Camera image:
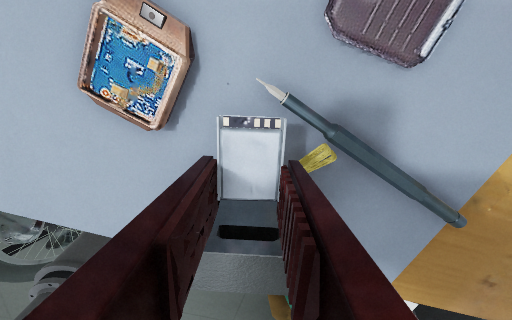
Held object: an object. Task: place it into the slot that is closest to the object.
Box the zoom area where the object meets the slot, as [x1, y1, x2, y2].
[120, 110, 320, 310]
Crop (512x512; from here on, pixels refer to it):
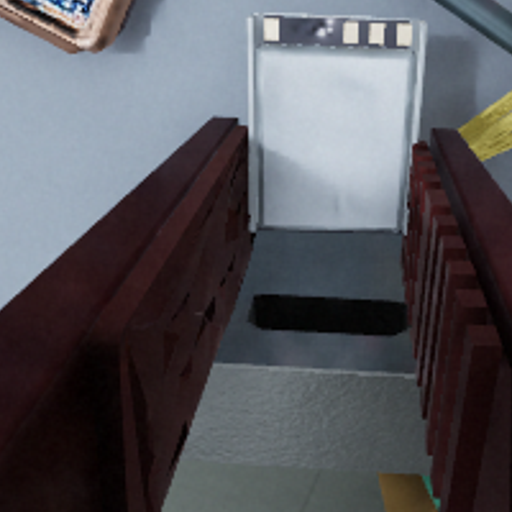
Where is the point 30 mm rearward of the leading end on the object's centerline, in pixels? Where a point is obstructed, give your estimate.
(337, 24)
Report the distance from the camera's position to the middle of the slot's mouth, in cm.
9.4 cm
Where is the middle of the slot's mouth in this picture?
(328, 314)
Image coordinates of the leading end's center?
(330, 231)
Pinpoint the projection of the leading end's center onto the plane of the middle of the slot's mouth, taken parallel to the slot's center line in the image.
(327, 336)
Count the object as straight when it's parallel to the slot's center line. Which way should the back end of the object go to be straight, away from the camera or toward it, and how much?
Toward the camera, 9 degrees.
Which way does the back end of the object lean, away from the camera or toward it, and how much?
Away from the camera, 9 degrees.
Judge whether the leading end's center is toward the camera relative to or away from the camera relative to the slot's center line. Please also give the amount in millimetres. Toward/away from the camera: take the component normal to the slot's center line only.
toward, 4.8 mm
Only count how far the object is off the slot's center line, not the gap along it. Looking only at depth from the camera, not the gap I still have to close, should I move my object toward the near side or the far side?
Toward the far side.
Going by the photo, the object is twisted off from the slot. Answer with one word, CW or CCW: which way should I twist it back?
CW
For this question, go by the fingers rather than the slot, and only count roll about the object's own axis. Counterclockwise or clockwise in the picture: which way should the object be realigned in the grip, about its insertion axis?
clockwise
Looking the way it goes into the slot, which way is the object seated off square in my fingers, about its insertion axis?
Counterclockwise
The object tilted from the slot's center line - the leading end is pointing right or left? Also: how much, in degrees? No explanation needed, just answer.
0°
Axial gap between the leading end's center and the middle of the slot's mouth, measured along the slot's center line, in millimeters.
21.0 mm
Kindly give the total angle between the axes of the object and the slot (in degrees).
9°
